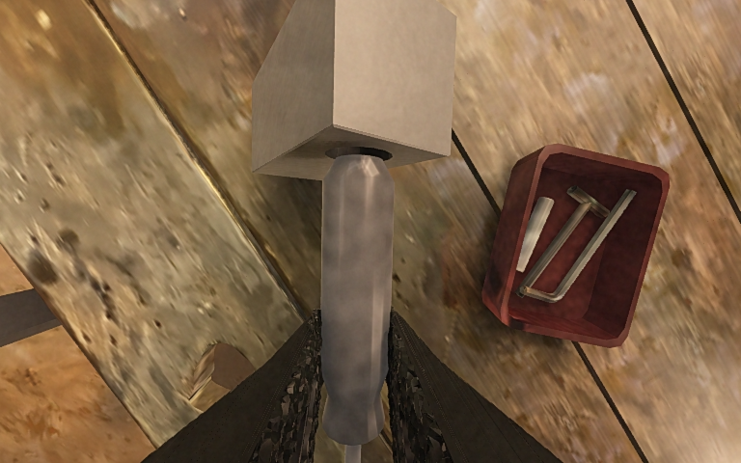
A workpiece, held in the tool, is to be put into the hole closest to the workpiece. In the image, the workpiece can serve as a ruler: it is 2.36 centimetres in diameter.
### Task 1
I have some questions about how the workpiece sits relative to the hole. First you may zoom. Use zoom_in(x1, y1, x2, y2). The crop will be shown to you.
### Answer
zoom_in(190, 0, 610, 420)
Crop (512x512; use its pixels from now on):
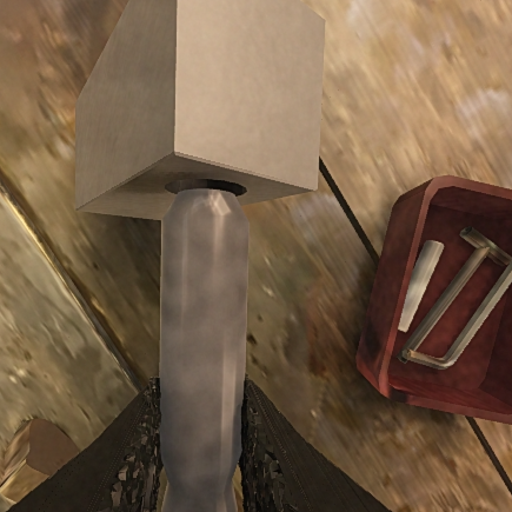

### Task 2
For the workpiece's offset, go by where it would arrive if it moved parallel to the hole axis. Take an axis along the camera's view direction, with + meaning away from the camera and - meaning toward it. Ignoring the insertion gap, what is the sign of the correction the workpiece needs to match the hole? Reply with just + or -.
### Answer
+

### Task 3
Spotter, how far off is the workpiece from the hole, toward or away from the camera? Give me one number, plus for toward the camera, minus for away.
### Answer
+10.5 mm
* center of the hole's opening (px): [206, 190]
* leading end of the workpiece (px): [206, 192]
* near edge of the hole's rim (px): [206, 178]
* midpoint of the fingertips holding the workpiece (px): [201, 393]
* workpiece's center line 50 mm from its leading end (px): [202, 373]
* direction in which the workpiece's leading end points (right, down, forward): [0.02, -1.00, -0.06]
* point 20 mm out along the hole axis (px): [204, 255]
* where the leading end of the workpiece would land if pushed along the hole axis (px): [206, 180]
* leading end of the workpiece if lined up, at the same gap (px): [205, 200]
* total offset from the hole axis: 1.05 cm
